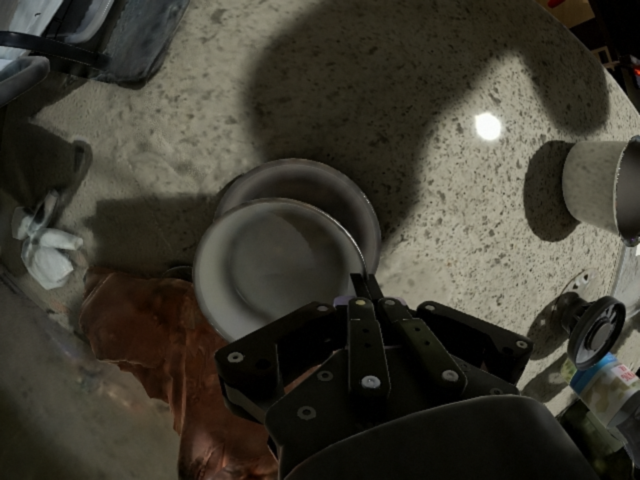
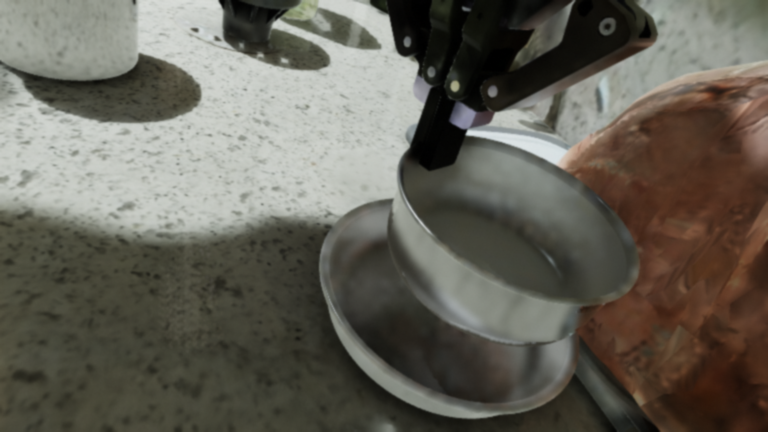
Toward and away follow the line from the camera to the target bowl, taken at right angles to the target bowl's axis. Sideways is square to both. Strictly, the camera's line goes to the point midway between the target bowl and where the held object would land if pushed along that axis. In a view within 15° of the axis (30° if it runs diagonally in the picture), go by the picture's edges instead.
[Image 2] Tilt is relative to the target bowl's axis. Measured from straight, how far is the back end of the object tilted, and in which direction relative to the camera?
2°, toward the camera
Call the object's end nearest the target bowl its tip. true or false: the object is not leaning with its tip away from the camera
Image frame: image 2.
false
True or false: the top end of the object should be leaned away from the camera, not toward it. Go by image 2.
True
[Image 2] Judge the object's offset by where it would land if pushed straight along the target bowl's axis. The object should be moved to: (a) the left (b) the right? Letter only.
a
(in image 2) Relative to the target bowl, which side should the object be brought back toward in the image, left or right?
Left
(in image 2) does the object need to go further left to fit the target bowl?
yes
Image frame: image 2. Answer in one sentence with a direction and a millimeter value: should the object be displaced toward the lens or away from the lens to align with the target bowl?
It should be displaced 10 mm toward the lens.
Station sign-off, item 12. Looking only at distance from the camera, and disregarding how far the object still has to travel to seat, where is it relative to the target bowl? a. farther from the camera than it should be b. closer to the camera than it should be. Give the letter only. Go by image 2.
a
